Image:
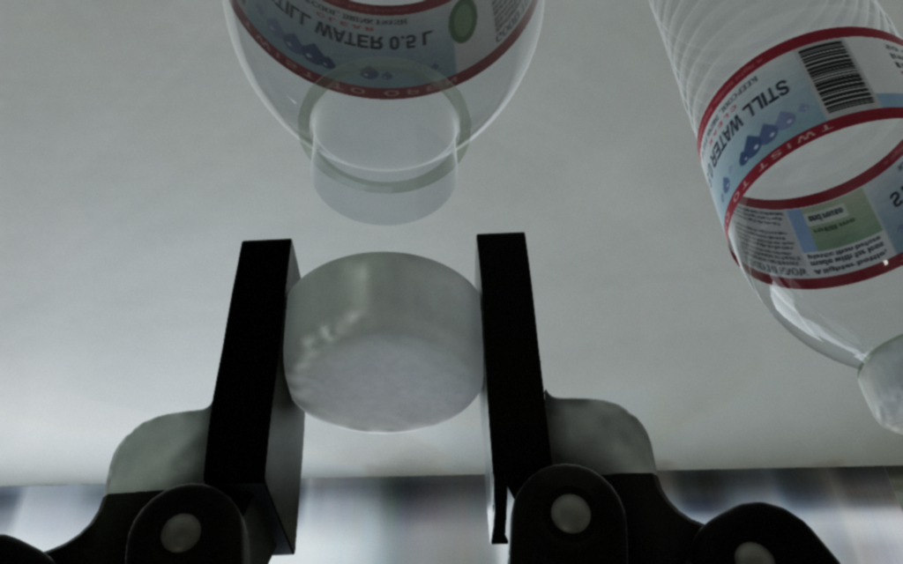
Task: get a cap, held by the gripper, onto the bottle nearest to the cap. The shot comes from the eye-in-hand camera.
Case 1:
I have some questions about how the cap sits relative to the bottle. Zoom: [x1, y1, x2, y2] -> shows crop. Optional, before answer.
[150, 0, 580, 430]
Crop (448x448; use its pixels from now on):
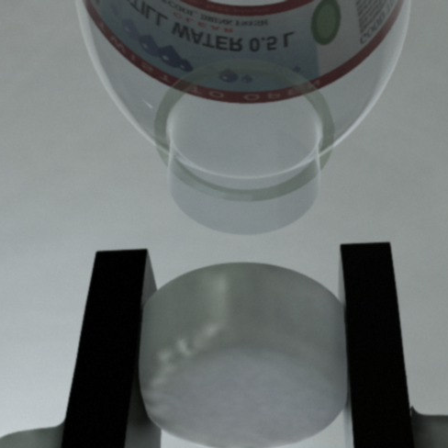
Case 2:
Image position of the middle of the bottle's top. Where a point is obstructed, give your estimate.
x=244, y=182
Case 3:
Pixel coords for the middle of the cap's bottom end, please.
x=244, y=330
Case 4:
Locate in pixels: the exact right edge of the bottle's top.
x=321, y=184
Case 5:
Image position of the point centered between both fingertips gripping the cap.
x=245, y=287
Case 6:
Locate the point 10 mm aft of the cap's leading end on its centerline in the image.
x=243, y=391
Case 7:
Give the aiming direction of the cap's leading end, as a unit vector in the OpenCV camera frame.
[-0.04, -0.76, 0.65]
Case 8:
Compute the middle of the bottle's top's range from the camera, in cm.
13.1 cm
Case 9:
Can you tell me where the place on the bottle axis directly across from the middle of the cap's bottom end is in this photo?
x=243, y=301
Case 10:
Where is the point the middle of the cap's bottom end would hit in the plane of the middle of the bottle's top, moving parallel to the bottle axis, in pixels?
x=245, y=212
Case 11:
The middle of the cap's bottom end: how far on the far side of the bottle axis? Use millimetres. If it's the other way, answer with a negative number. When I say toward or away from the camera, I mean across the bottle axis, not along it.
6
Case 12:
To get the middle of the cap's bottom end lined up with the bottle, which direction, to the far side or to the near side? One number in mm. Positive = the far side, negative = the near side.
-6
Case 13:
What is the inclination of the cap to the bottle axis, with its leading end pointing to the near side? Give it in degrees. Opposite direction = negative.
-1
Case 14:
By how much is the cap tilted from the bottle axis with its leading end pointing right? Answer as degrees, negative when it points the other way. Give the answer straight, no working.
0
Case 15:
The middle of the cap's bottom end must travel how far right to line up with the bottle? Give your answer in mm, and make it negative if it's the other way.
0
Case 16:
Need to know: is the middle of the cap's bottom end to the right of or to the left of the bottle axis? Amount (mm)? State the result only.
0 mm
